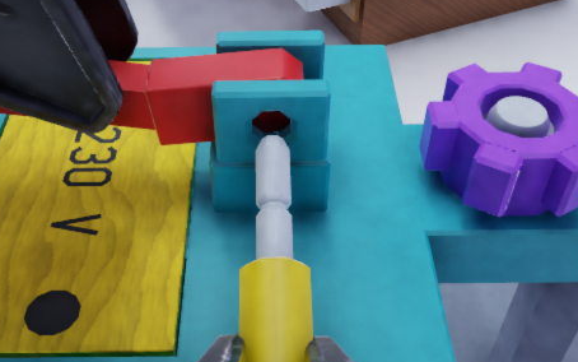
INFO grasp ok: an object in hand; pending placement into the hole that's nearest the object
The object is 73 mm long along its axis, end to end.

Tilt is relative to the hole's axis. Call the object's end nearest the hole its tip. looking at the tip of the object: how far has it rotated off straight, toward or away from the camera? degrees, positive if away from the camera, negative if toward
-16°
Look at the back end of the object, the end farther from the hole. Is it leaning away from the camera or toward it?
Away
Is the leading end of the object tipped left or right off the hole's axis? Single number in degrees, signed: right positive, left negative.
-1
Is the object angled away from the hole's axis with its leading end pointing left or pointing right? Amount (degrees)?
left, 1 degree
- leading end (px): (272, 139)
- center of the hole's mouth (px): (271, 130)
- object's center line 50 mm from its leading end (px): (276, 343)
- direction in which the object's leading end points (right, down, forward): [-0.01, -0.88, 0.48]
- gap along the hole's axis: 0.004 m
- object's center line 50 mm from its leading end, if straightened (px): (271, 313)
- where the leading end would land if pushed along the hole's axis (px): (272, 130)
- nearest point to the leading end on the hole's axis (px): (271, 139)
